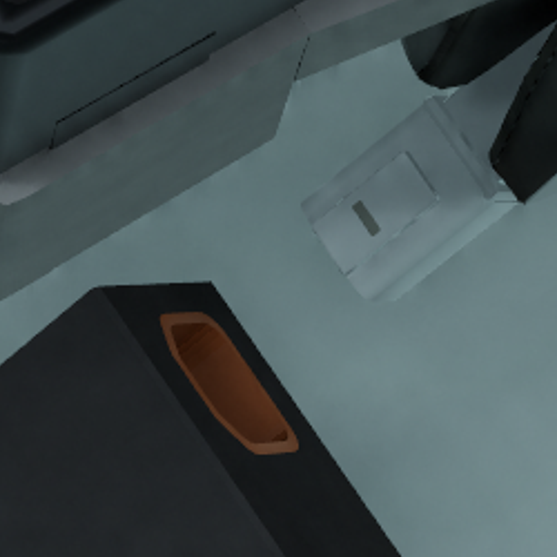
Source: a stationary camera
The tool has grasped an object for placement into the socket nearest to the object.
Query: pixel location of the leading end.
(348, 251)

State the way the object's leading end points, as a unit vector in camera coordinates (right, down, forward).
[-0.74, 0.58, 0.35]

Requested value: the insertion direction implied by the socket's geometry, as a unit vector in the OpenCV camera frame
[-0.72, 0.59, 0.37]

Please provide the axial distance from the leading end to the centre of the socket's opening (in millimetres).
14.3 mm

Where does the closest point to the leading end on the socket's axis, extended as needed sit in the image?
(361, 274)

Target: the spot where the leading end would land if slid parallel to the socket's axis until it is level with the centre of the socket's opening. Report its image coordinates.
(216, 360)

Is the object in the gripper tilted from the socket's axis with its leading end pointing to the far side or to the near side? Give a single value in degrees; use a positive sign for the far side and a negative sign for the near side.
-1.2

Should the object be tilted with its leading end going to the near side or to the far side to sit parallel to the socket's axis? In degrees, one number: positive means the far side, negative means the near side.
1.2

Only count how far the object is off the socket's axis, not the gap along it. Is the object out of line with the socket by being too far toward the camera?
No

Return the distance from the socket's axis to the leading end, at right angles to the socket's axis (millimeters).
2.2 mm
